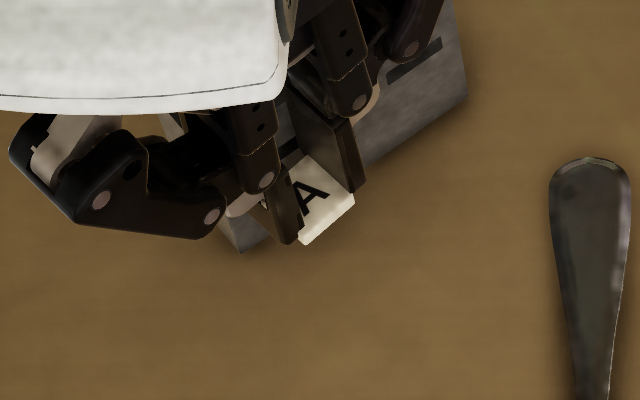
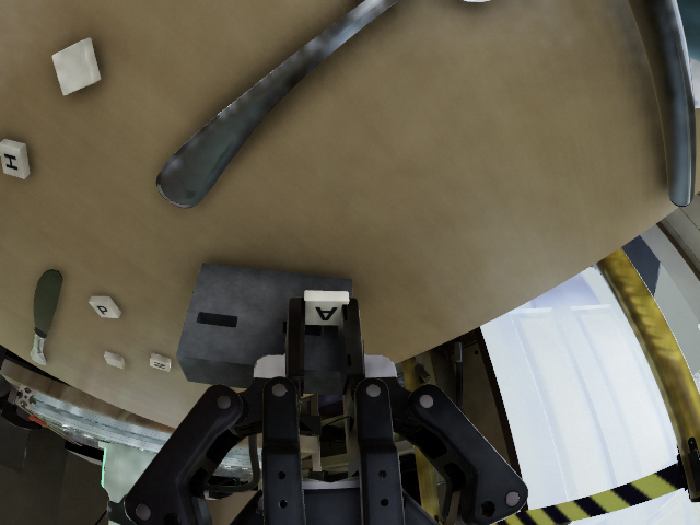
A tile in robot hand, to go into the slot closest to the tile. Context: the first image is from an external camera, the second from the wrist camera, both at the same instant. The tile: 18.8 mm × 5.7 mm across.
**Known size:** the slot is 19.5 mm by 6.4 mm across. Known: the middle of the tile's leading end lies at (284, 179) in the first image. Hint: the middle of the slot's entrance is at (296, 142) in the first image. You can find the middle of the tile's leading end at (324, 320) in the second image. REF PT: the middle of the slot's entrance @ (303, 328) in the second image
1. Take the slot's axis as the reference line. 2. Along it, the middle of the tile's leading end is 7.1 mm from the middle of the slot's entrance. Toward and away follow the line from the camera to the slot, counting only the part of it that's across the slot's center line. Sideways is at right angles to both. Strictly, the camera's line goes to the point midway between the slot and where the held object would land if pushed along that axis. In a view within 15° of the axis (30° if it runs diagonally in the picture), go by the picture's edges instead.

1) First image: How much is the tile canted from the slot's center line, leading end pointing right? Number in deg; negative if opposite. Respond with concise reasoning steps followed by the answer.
Leading end at (284, 179)
10 mm back along its center line: (308, 201)
If it were straight, that would be at (305, 203)
The difference has a component of 4.1 px right
At about 3.65 px/mm, that's 4.1 / 3.65 = 1.1 mm
Its back end leans asin(1.1 / 10) = 6° that way, so its leading end points left
Final answer: -6
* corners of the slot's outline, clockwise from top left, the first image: (265, 156), (322, 117), (326, 128), (269, 167)
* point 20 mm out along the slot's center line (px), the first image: (337, 190)
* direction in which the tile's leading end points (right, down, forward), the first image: [-0.66, -0.60, 0.45]
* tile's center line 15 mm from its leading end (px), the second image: (326, 300)
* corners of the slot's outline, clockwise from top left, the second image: (282, 321), (323, 324), (323, 336), (282, 332)
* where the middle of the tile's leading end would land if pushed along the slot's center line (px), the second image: (322, 328)
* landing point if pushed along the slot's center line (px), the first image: (270, 162)

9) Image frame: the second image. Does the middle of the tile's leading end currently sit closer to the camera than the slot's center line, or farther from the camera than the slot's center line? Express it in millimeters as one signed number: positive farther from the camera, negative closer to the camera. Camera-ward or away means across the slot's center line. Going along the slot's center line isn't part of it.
+2.7

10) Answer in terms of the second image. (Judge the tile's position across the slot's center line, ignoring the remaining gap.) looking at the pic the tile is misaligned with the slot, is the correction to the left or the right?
to the left
